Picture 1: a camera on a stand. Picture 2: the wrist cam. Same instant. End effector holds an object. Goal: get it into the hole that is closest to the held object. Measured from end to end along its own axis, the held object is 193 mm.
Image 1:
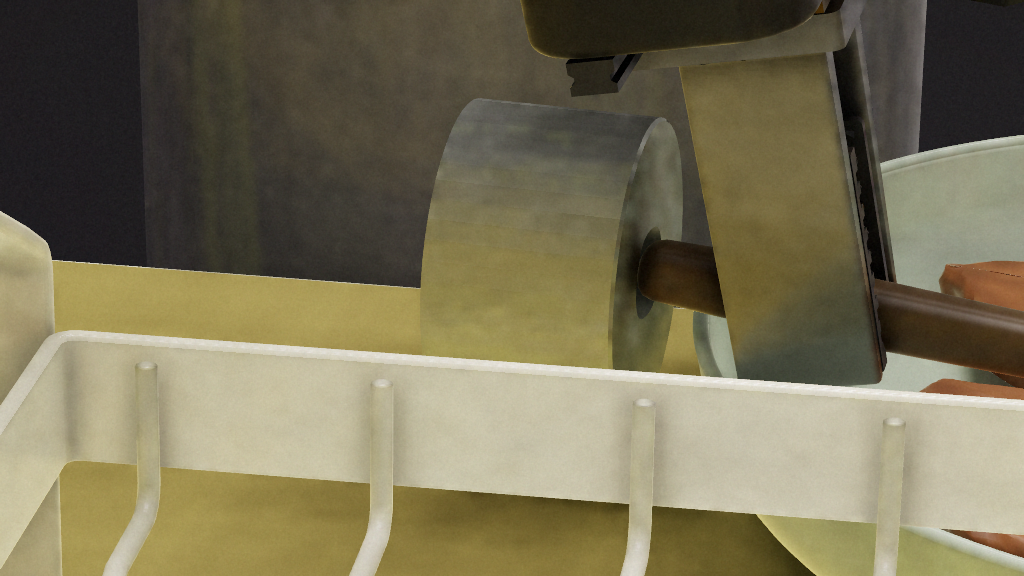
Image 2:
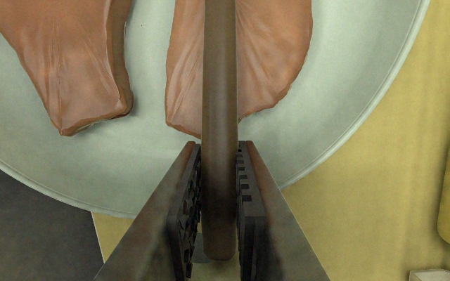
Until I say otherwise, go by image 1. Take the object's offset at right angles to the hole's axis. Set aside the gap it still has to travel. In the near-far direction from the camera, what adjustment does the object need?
Move it farther from the camera.
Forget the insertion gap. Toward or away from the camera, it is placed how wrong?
Too much toward the camera
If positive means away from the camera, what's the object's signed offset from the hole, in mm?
-9.5 mm
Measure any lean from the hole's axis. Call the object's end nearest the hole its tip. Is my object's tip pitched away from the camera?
No.
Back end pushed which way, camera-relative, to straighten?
Toward the camera.
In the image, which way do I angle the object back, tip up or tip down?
Tip down
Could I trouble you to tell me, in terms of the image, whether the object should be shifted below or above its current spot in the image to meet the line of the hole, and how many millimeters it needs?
Below, 0.9 mm
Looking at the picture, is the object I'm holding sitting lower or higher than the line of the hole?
higher
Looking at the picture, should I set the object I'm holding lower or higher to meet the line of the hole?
lower
